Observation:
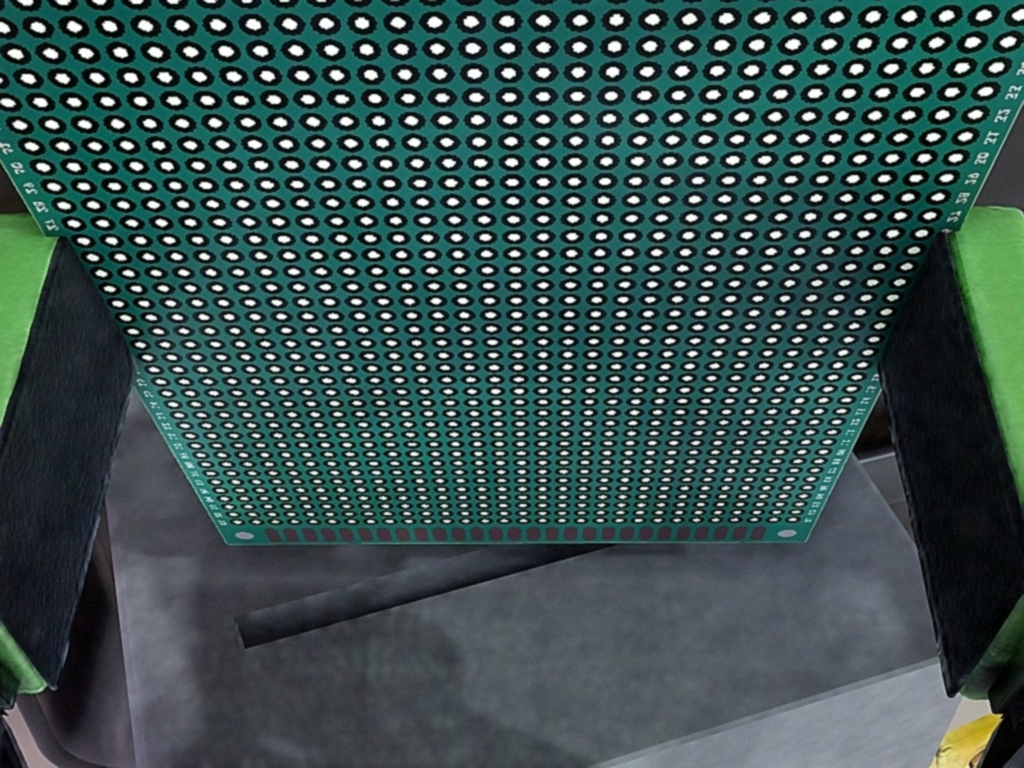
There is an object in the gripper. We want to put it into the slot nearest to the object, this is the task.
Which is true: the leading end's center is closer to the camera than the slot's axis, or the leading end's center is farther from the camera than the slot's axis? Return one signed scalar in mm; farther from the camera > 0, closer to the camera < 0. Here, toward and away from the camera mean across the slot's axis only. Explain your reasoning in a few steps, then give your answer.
Leading end at (515, 538), slot at (515, 556)
Gap along the axis ≈ 14.3 mm
Pushed straight in, it lands at (517, 596)
Its miss has a component of 40.5 px closer to the camera
Scale that way ≈ 5.57 px/mm
Offset = 40.5 / 5.57 = 7.3 mm
Final answer: -7.3
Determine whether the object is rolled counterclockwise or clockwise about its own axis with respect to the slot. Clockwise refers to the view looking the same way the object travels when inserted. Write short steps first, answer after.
Across its leading end, its midline runs from (227, 539) to (805, 537)
Matched to the slot, that would run from (232, 626) to (780, 455)
So it's rolled about 18° clockwise
Final answer: Clockwise
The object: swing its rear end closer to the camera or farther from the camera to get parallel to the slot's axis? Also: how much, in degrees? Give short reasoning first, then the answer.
If it were straight, the object would be seen about 37° from end-on
It's seen about 22° from end-on
Its rear end leans 37 - 22 = 15° closer to the camera, so its leading end points farther from the camera
Final answer: 15° farther
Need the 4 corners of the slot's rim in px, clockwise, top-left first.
(233, 616), (762, 472), (778, 499), (240, 650)
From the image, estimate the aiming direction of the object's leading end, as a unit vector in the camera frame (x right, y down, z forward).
[0.02, 0.49, 0.87]
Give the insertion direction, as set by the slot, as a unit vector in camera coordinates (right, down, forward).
[0.02, 0.69, 0.72]
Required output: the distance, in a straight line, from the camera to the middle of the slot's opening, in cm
18.8 cm
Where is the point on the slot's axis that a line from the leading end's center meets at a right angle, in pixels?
(513, 497)
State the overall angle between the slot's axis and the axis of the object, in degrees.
14
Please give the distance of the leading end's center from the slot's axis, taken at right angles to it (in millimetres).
7.3
